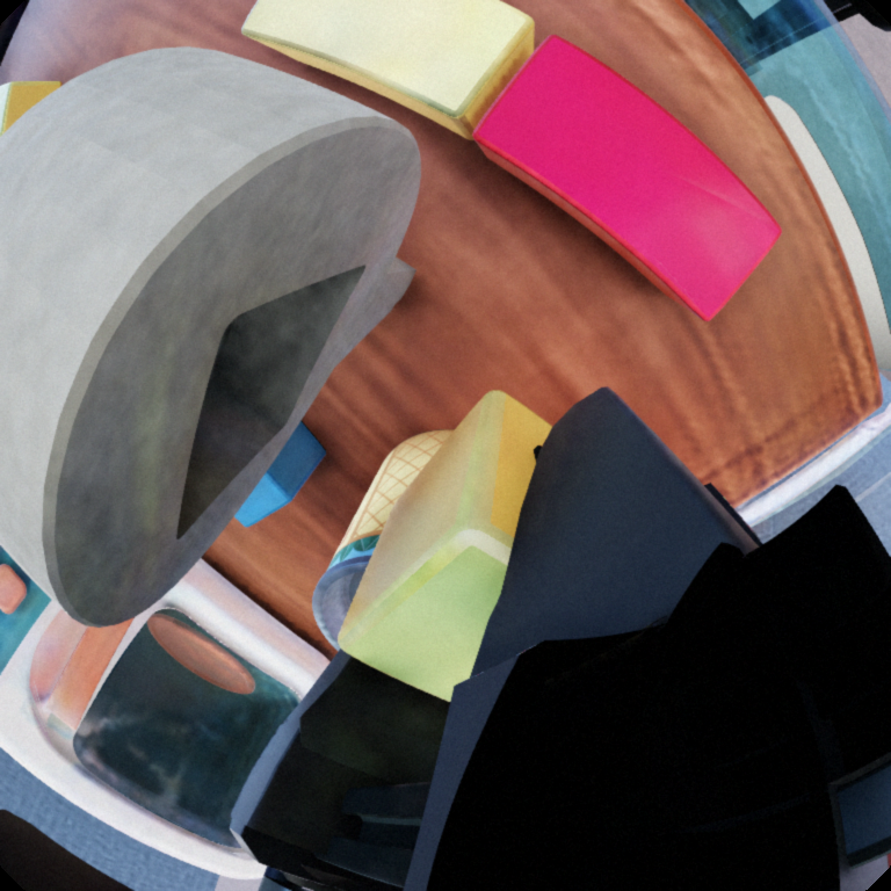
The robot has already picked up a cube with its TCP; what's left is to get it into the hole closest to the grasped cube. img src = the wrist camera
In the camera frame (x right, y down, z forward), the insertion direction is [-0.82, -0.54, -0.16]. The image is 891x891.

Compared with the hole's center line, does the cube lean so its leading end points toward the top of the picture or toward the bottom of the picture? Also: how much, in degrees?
0°
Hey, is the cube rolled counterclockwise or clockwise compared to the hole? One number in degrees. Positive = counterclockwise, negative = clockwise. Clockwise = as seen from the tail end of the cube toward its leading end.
0
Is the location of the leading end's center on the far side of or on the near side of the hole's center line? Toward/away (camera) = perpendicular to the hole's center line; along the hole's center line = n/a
Near side
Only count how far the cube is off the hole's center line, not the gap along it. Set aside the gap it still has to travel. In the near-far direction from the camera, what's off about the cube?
It's too near the camera.
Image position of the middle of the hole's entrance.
(268, 393)
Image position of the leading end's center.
(413, 511)
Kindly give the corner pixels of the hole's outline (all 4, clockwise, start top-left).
(227, 320), (369, 263), (286, 423), (175, 544)
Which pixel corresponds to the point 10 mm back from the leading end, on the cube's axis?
(477, 550)
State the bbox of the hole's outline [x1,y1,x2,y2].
[175, 263, 369, 544]
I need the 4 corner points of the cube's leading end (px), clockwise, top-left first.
(493, 379), (464, 523), (328, 648), (390, 505)
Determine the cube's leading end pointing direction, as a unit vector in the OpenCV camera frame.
[-0.82, -0.55, -0.17]
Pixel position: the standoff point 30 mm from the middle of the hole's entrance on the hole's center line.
(455, 514)
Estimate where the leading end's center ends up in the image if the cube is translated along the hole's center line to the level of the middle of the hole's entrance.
(251, 405)
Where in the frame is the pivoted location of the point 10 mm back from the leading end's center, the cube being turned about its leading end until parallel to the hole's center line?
(477, 550)
